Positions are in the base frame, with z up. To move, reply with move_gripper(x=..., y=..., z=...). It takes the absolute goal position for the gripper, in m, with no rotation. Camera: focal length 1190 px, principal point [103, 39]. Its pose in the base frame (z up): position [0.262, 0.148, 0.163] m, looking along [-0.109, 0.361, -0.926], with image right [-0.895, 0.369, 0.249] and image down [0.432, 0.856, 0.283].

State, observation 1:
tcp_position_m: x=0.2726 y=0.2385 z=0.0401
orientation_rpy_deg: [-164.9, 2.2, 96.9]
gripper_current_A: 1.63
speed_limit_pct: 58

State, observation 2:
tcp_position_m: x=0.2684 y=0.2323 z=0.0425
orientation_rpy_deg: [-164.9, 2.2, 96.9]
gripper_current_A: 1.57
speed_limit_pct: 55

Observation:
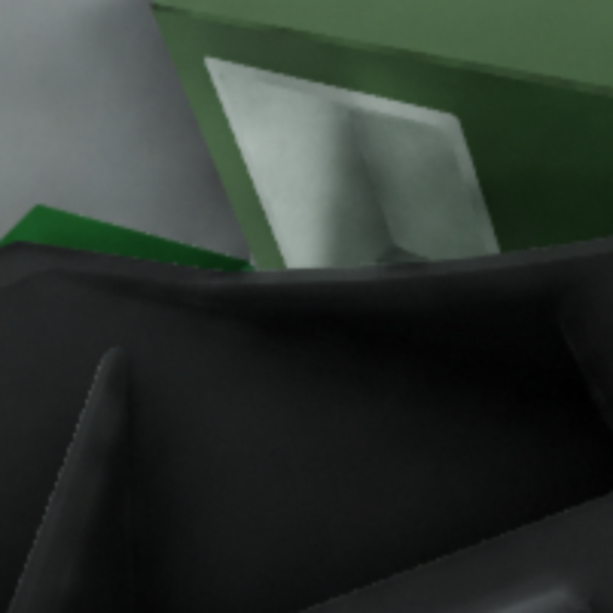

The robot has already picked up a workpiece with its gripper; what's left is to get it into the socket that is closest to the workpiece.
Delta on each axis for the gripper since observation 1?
x=-0.0042 y=-0.0062 z=0.0024

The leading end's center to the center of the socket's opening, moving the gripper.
move_gripper(x=0.2452, y=0.2314, z=0.0382)

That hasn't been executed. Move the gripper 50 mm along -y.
move_gripper(x=0.2684, y=0.1823, z=0.0425)
